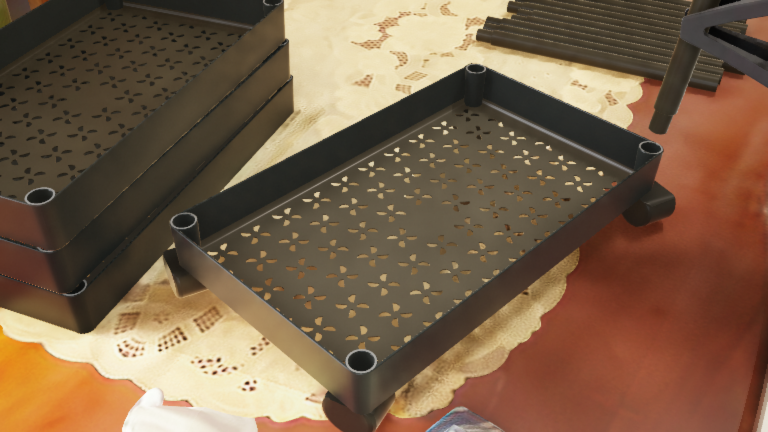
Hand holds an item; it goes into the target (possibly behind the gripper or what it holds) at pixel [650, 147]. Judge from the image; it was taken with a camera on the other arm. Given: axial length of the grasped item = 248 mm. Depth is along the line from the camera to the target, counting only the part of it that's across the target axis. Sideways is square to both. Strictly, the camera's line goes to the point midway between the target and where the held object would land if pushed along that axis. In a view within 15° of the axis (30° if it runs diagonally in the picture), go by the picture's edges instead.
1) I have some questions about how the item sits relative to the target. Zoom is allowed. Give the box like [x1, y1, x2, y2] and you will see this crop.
[600, 70, 710, 180]
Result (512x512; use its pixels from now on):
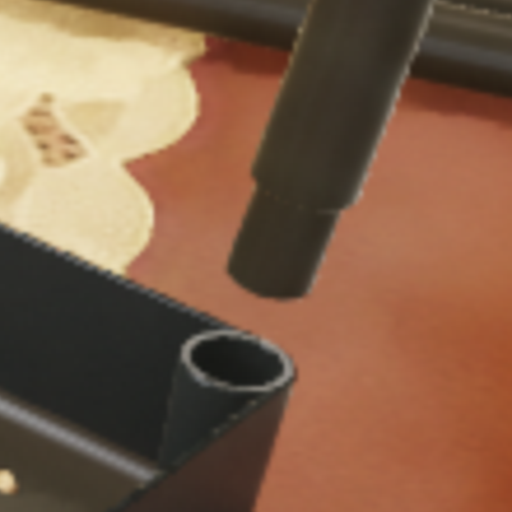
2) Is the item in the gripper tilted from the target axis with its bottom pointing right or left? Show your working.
Bottom at (267,279)
30 mm back along its center line: (331,110)
If it were straight, that would be at (309,112)
The difference has a component of 20.6 px right
At about 6.89 px/mm, that's 20.6 / 6.89 = 3.0 mm
Its upper end leans asin(3.0 / 30) = 6° that way, so its bottom points left
Answer: Left
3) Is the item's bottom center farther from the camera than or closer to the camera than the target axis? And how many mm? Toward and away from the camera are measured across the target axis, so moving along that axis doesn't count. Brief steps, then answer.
Bottom at (267,279), target at (236,361)
Gap along the axis ≈ 16.7 mm
Pushed straight in, it lands at (245,368)
Its miss has a component of 5.4 px closer to the camera
Scale that way ≈ 3.36 px/mm
Offset = 5.4 / 3.36 = 1.6 mm
Answer: Closer, 1.6 mm
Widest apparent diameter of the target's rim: 91 px
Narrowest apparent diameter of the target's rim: 46 px
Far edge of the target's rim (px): (242,338)
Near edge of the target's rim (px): (230,384)
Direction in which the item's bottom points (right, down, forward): [-0.12, 0.79, 0.60]
